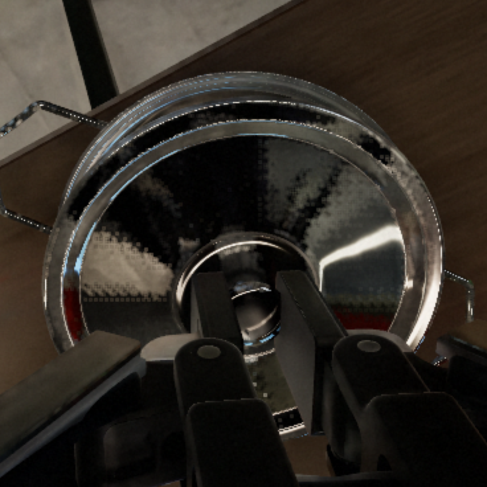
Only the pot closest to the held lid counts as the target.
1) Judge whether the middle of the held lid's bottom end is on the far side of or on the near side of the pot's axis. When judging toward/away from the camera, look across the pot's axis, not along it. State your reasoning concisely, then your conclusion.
Leading end at (243, 290), pot at (237, 258)
Gap along the axis ≈ 17.2 mm
Pushed straight on, it lands at (240, 261)
Its miss has a component of 3.8 px to the far side
Scale that way ≈ 3.41 px/mm
Offset = 3.8 / 3.41 = 1.1 mm
Answer: Far side
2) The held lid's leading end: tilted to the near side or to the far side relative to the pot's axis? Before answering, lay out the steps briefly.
Leading end at (243, 290)
10 mm back along its center line: (250, 312)
If it were straight, that would be at (246, 309)
The difference has a component of 3.5 px to the far side
At about 3.8 px/mm, that's 3.5 / 3.8 = 0.9 mm
Its rear end leans asin(0.9 / 10) = 5° that way, so its leading end points to the near side
Answer: Near side
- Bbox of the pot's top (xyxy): [53, 71, 426, 412]
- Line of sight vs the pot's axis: 24 degrees
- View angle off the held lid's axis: 32 degrees
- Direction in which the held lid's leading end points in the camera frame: [-0.05, -0.45, 0.89]
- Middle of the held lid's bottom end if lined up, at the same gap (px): (240, 286)
